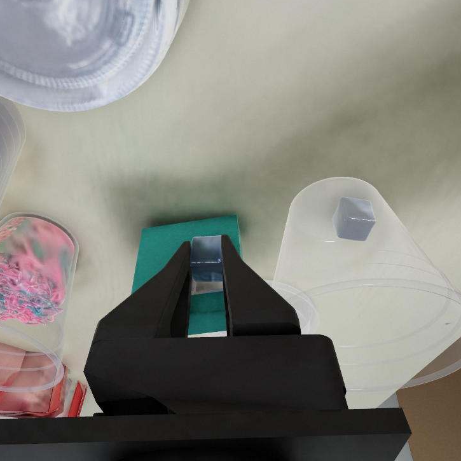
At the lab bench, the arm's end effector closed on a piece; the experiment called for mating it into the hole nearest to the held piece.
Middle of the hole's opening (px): (210,273)
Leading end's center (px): (212,268)
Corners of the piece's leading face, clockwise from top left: (197,255), (230,254), (228,282), (193,283)
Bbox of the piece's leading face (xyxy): [193, 254, 230, 283]
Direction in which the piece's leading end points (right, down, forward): [0.16, 0.65, 0.74]
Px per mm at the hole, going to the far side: 1.4
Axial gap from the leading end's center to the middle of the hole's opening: 6.2 mm
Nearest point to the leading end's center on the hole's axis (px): (207,266)
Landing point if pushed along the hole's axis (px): (214,275)
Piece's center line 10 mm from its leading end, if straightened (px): (208,256)
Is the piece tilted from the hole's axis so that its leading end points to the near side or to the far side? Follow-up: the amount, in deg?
Far side, 5.0°
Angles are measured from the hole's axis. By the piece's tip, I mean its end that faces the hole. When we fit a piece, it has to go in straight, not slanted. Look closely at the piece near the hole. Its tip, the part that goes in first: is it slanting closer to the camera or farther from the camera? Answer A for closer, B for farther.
B
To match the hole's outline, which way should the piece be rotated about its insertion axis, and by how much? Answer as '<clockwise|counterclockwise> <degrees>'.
counterclockwise 7.7
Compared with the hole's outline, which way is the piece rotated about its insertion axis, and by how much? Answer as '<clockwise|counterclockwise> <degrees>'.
clockwise 7.7
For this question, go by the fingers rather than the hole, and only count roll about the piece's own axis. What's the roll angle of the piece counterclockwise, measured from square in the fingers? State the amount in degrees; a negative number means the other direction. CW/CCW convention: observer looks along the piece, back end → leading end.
-5.6
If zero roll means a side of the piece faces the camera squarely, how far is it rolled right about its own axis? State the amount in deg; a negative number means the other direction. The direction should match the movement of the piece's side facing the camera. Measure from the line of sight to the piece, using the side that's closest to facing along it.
-20.8
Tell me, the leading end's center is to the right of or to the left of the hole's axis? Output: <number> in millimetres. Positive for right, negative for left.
2.1
